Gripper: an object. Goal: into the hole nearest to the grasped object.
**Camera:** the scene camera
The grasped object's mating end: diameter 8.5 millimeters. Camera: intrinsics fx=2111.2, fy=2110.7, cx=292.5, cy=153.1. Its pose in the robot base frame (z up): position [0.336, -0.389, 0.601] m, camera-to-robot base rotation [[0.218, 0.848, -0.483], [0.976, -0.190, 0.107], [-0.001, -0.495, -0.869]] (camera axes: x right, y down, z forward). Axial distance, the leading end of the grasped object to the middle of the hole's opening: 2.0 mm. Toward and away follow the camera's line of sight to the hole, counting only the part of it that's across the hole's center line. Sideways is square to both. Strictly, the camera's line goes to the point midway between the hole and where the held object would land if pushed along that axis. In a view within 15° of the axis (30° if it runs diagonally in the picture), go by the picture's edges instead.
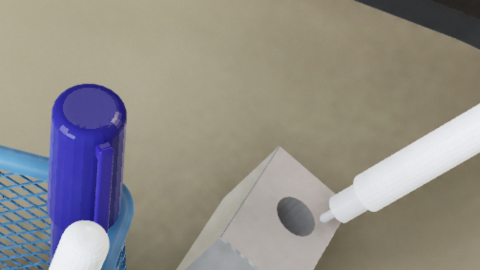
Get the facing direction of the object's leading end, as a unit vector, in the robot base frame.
[-0.03, -0.75, -0.66]

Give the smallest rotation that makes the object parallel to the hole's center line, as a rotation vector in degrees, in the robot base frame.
[14, -1, 1]

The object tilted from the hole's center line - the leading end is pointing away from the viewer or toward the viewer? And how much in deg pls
10° toward

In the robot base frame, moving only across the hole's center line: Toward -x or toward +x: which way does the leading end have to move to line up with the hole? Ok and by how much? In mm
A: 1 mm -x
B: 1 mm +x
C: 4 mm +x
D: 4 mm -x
A

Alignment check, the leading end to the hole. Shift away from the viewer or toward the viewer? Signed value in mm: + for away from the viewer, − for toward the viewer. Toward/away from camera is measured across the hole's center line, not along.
-5
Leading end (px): [320, 220]
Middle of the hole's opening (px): [295, 216]
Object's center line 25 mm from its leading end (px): [385, 182]
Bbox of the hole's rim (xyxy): [276, 197, 314, 236]
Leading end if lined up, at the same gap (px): [299, 213]
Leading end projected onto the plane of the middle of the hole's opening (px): [316, 223]
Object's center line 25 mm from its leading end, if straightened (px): [370, 176]
